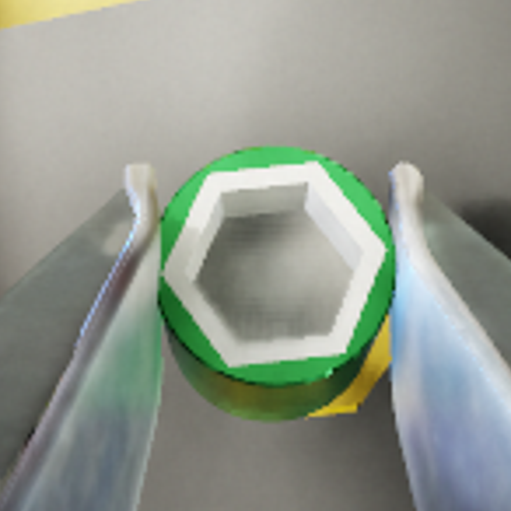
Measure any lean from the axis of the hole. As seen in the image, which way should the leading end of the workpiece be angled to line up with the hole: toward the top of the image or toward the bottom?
top
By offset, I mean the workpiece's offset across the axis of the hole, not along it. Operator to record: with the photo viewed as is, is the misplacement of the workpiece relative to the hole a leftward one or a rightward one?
Leftward
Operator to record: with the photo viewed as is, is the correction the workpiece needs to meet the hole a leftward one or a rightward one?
Rightward
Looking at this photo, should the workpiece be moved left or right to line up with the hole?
It should be moved right.
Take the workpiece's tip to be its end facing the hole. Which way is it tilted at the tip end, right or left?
left
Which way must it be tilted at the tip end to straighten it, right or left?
right
